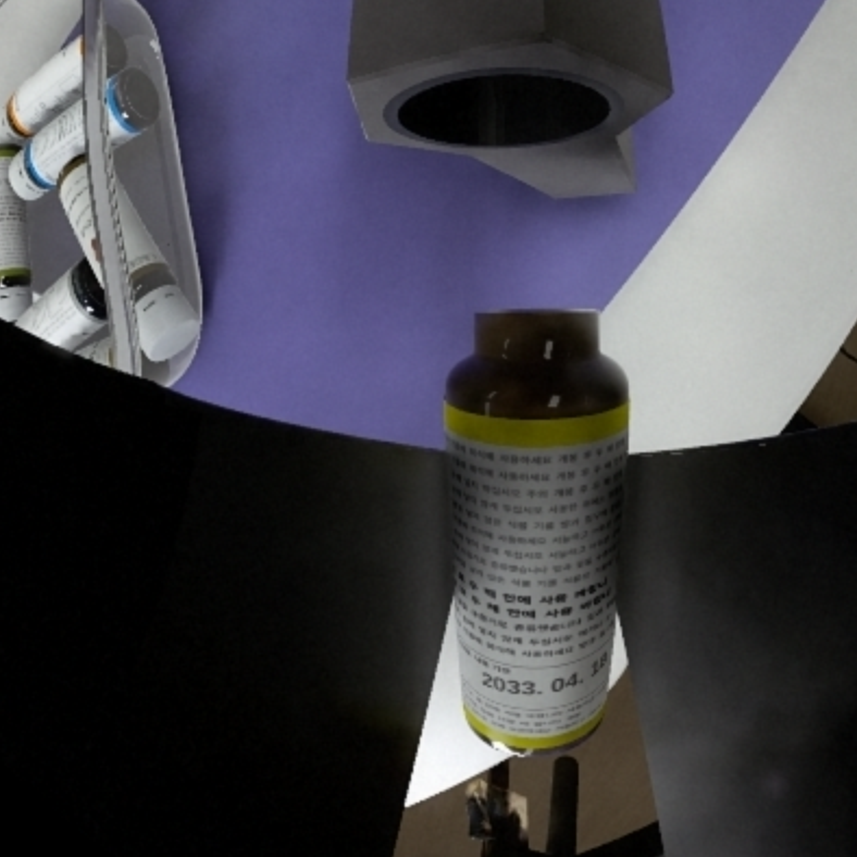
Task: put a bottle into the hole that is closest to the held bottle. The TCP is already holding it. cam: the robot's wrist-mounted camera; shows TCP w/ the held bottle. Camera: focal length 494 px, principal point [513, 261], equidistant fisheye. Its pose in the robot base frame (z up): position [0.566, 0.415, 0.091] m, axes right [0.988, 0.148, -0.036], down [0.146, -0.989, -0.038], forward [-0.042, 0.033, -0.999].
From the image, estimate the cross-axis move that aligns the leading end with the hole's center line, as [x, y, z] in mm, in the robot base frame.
[-3.2, -0.6, -1.8]
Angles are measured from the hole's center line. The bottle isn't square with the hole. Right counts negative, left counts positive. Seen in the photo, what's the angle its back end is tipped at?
2°
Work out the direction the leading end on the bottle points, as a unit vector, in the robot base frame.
[-0.16, 0.99, -0.01]
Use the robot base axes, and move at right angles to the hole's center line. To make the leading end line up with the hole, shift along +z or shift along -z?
-z
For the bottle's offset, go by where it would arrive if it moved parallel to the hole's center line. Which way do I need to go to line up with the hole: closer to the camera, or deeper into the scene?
Deeper into the scene.
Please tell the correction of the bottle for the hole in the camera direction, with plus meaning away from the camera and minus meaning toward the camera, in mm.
+1.9 mm
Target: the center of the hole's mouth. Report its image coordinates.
[504, 117]
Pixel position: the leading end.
[536, 311]
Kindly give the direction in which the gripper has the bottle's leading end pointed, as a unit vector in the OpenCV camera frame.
[-0.01, -1.00, 0.05]
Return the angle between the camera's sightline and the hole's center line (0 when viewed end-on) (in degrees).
71
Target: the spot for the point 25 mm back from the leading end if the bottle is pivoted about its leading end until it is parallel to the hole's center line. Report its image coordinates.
[542, 493]
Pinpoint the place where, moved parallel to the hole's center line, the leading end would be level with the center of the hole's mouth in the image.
[527, 111]
